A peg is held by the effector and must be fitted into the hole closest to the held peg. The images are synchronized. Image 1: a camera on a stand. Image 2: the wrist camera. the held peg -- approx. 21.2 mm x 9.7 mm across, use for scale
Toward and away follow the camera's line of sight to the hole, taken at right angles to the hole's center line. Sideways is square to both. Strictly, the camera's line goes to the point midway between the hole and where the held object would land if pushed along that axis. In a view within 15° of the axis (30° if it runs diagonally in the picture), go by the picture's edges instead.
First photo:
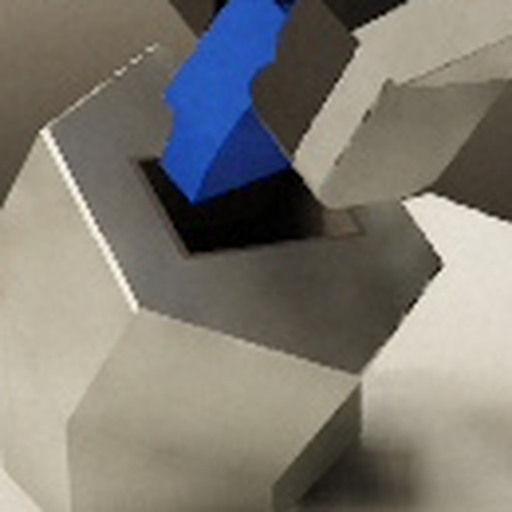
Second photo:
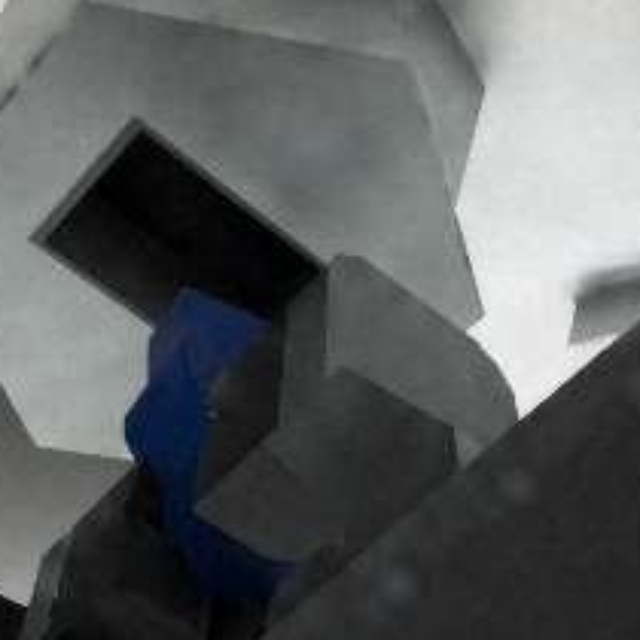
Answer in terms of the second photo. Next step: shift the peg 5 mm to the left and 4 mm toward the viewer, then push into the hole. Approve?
Not yet. Tilt the peg's rear end 3° to the left and 7° toward the viewer, pivoting on its leading end. Roll it 10° clockwise, as seen from its rear end. Then make that move, and push it straight in.
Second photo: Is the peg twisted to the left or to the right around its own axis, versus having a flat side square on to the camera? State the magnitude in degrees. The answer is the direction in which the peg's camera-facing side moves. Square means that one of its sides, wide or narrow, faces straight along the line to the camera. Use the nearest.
35° right
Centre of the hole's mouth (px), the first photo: (250, 196)
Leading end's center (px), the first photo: (236, 160)
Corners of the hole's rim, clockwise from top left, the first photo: (136, 160), (303, 145), (359, 232), (189, 254)
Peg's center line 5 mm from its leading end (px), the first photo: (249, 129)
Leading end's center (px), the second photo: (258, 352)
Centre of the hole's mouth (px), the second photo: (204, 271)
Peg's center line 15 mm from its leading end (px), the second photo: (269, 472)
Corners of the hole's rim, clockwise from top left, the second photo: (140, 129), (361, 299), (259, 396), (42, 242)
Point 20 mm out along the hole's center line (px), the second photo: (196, 396)
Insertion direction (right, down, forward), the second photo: [-0.01, -0.57, 0.82]
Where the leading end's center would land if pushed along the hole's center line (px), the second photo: (257, 307)
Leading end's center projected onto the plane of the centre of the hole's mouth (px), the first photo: (209, 202)
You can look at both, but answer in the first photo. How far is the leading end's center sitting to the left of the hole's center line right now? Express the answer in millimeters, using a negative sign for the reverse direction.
4
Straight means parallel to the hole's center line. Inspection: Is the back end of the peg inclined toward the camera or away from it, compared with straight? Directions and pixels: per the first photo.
The back end is inclined 3° toward the camera.
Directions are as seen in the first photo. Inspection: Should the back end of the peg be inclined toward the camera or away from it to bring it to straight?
The back end should be inclined 3° away from the camera.
